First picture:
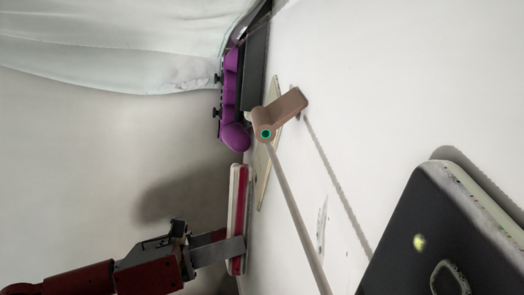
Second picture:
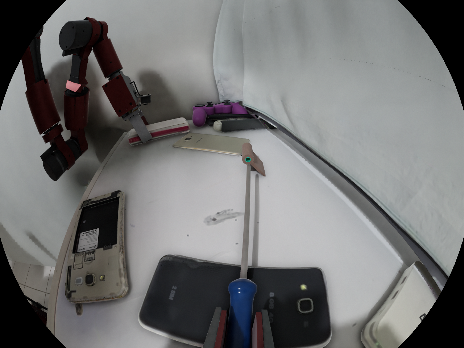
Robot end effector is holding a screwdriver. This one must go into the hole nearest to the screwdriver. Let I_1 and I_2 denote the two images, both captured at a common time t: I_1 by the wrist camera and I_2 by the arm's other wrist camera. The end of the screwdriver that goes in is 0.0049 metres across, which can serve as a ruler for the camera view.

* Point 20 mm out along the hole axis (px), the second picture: [248, 167]
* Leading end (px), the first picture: [267, 140]
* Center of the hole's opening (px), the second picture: [248, 159]
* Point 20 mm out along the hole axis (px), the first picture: [269, 146]
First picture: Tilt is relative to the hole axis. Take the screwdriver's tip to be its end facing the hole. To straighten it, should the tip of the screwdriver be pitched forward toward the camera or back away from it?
The tip should be pitched back away from the camera.
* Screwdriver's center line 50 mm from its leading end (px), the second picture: [248, 191]
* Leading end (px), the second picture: [248, 163]
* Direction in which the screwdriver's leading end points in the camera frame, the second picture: [0.09, -0.61, 0.78]
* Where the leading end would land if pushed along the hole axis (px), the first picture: [264, 133]
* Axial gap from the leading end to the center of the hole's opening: 12 mm
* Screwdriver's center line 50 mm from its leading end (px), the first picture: [283, 182]
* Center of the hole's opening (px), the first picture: [265, 133]
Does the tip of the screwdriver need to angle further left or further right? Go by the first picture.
Further right
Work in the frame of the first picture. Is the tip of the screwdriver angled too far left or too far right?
Too far left
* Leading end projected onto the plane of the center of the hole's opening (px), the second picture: [248, 159]
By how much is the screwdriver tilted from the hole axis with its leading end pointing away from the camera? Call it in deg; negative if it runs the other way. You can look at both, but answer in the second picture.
-2.9
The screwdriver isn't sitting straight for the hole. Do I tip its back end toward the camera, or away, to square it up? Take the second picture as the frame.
Toward
